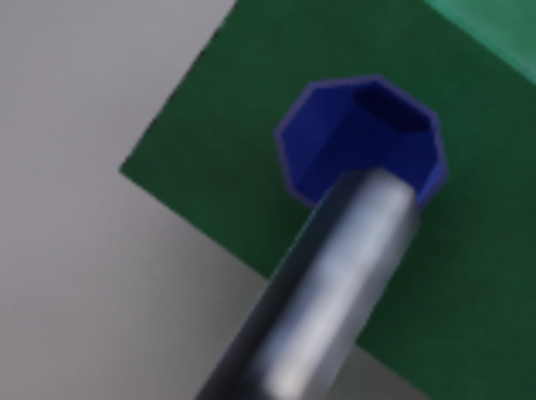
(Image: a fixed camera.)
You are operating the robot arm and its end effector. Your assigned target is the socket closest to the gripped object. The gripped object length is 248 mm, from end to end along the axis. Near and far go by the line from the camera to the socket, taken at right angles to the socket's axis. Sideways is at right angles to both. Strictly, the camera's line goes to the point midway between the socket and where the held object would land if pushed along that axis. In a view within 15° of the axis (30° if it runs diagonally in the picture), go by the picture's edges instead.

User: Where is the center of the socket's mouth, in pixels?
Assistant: (360, 154)
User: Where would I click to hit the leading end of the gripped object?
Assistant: (373, 207)
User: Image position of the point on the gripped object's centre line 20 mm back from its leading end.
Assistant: (288, 348)
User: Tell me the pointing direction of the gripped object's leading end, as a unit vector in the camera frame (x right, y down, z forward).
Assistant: [0.24, -0.43, 0.87]
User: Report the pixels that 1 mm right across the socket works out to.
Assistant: 12.8
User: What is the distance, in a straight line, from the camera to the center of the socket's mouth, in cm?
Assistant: 14.8 cm
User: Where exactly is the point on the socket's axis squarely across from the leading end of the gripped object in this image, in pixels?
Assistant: (356, 161)
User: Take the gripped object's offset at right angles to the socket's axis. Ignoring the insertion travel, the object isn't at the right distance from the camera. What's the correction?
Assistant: Bring it closer to the camera.
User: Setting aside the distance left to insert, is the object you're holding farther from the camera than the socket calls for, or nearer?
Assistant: Farther
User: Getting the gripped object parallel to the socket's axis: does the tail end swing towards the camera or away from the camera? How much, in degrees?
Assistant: towards, 1°
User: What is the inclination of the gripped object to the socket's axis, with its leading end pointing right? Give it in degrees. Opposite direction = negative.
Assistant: 0
